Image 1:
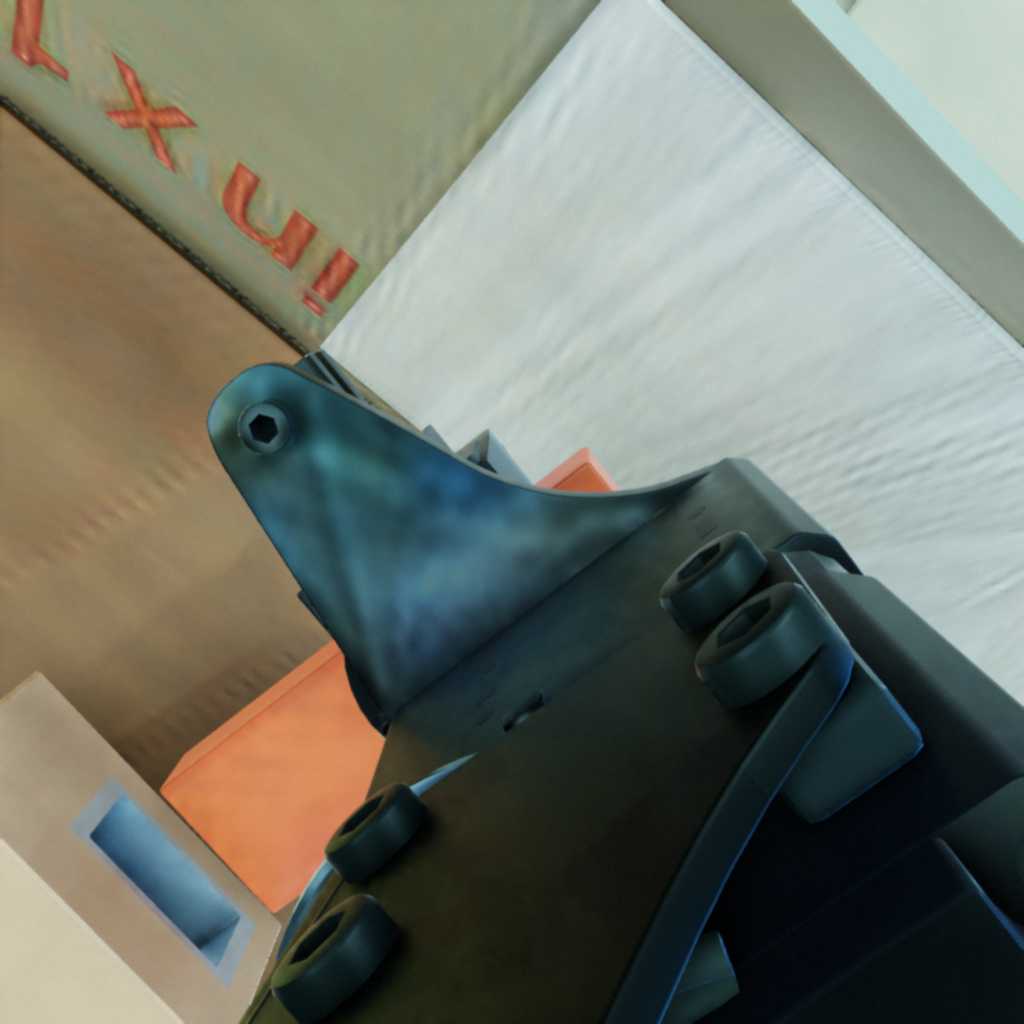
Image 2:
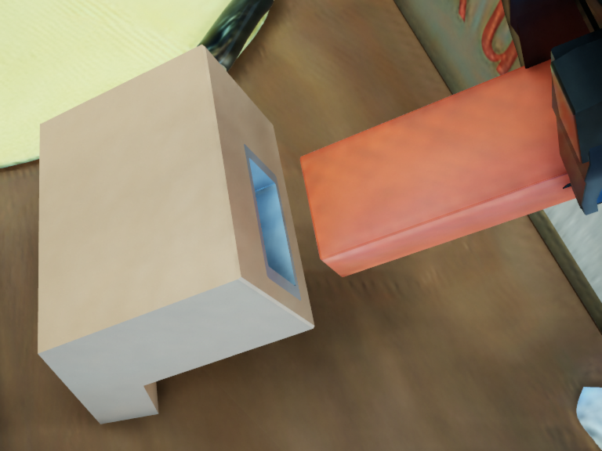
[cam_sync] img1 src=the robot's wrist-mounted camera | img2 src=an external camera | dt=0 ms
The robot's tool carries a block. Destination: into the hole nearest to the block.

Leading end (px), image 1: (226,833)
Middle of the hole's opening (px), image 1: (168,878)
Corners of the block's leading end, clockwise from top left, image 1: (182,754), (290,872), (272,915), (156,791)
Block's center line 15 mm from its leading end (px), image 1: (293,783)
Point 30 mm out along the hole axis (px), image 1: (302,772)
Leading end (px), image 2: (319,217)
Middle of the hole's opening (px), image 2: (272,221)
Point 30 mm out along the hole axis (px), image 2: (388,175)
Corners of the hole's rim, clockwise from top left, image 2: (248,156), (275,183), (296,286), (268,266)
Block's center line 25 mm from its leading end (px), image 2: (418,180)
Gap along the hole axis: 11 mm
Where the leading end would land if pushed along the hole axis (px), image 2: (280,232)
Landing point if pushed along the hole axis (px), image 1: (181,869)
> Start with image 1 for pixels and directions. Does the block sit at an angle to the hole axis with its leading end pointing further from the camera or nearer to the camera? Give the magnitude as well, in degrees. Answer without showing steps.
1° further
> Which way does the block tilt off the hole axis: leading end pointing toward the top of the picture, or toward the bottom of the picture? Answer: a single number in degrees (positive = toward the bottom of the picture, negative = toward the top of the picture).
-1
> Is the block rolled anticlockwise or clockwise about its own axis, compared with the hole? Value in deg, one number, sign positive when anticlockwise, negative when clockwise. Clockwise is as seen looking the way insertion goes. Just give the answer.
1
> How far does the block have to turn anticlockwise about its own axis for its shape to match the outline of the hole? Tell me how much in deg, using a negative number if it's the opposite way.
-1
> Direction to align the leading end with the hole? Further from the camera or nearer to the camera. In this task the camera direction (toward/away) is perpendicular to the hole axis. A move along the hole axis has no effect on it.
Nearer
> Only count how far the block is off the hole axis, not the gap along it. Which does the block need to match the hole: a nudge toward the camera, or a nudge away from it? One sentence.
It needs a nudge toward the camera.
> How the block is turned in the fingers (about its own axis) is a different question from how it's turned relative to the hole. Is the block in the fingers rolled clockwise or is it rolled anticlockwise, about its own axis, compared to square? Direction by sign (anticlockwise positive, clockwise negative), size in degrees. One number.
1
